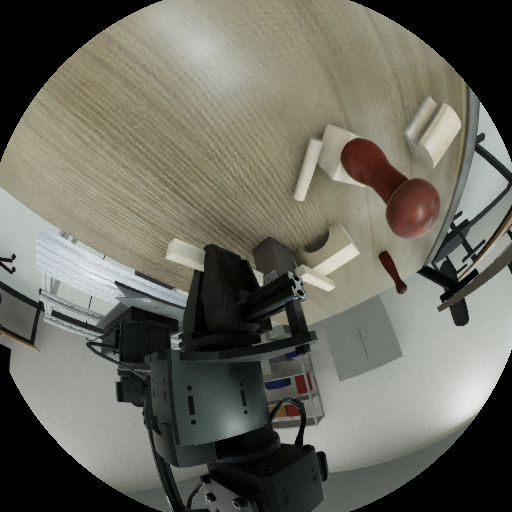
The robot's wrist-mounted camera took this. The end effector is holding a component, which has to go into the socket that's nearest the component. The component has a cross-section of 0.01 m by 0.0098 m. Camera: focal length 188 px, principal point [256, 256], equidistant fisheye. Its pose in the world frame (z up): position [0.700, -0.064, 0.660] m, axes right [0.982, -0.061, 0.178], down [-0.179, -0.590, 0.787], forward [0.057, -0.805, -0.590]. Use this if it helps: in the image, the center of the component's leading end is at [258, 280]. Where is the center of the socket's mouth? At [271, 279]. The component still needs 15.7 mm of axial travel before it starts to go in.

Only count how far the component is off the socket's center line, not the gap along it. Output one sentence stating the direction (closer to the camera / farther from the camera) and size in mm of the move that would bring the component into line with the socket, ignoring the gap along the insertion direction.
Move it 2.9 mm farther from the camera.
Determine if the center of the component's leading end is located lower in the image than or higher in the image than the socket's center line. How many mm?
Lower, 3.9 mm
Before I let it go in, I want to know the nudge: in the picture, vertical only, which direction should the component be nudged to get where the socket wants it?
Up
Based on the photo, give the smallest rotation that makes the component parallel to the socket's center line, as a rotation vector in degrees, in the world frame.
[1, 1, 0]
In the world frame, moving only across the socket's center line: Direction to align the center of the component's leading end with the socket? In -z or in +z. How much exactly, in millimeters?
-z, 4.9 mm
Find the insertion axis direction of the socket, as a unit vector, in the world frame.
[0.67, -0.74, 0.00]
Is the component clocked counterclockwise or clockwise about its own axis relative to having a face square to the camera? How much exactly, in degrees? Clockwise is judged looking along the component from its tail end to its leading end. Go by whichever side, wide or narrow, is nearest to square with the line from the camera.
Counterclockwise, 26.1°
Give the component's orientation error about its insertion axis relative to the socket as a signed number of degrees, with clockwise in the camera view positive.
15.0°
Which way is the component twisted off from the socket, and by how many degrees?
Clockwise, 15.0°
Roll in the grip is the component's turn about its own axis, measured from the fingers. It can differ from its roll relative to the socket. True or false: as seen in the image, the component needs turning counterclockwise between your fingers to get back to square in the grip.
True
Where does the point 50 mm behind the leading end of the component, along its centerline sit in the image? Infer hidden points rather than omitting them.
[199, 259]
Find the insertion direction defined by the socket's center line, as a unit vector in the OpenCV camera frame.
[0.71, 0.32, 0.63]
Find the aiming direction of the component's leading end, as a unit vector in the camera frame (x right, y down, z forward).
[0.71, 0.33, 0.62]
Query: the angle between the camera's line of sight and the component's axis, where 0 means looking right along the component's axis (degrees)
48.1°
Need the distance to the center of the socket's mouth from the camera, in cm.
15.3 cm
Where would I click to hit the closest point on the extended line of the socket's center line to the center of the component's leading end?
[257, 274]
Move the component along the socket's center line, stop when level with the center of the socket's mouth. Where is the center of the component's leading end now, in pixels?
[272, 285]
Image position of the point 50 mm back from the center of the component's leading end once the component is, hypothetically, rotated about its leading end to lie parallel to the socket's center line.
[199, 260]
